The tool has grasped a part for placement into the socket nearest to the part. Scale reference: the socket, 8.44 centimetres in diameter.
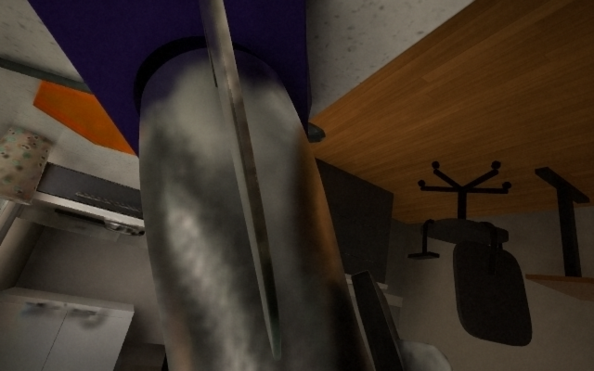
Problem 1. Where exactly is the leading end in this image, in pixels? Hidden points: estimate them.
[219, 107]
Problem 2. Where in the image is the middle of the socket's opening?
[212, 108]
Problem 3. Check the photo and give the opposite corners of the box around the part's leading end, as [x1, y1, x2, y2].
[143, 45, 283, 150]
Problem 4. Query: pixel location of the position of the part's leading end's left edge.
[145, 112]
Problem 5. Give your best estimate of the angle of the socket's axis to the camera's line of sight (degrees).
36
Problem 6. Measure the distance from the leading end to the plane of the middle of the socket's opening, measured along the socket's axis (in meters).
0.0065
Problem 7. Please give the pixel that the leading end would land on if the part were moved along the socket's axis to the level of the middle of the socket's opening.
[218, 101]
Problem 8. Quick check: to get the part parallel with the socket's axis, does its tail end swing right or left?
Left
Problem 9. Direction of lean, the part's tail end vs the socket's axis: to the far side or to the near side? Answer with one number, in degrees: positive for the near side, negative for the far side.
-8
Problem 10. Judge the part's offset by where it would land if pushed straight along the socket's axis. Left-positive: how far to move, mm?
3.5 mm
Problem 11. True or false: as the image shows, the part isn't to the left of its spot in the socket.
True
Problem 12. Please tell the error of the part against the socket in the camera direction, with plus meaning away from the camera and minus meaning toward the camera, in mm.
-4.9 mm
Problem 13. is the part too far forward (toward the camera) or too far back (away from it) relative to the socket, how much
too far forward, 4.9 mm
